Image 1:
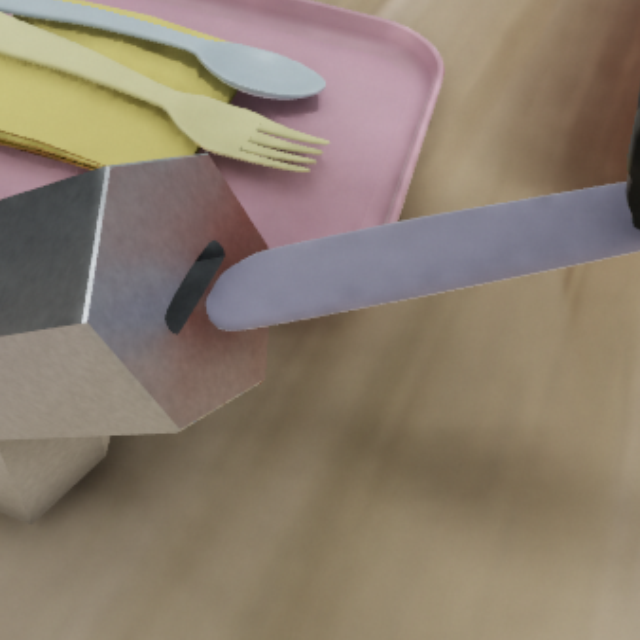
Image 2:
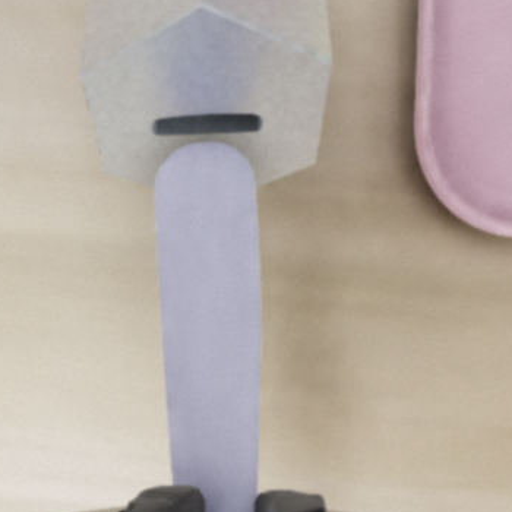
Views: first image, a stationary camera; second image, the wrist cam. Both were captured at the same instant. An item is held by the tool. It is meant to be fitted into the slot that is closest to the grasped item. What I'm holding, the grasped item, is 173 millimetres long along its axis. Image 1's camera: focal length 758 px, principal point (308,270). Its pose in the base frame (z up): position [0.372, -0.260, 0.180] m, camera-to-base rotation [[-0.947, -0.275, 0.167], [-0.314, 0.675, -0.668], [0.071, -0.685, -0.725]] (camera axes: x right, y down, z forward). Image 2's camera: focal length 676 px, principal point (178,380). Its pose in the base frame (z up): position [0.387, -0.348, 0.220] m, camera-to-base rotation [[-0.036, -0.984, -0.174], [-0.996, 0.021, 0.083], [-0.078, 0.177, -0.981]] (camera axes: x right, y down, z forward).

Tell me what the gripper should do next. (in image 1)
Shift the item 2.2 mm toward the top of the picture and 1.3 mm to the near side. Then push it straight in.
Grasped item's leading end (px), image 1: (214,292)
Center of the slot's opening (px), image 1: (195,283)
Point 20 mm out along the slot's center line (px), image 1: (285,267)
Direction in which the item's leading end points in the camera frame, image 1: [-0.83, 0.15, 0.54]
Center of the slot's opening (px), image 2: (206,124)
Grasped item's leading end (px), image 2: (205,144)
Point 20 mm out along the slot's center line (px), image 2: (207,206)
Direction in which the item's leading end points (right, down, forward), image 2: [0.01, -0.92, 0.39]
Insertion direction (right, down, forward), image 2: [0.01, -0.92, 0.39]
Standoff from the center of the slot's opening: 2.9 mm
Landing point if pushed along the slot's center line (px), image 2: (205,133)
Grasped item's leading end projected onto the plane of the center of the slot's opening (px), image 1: (201,294)
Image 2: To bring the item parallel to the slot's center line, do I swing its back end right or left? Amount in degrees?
0°
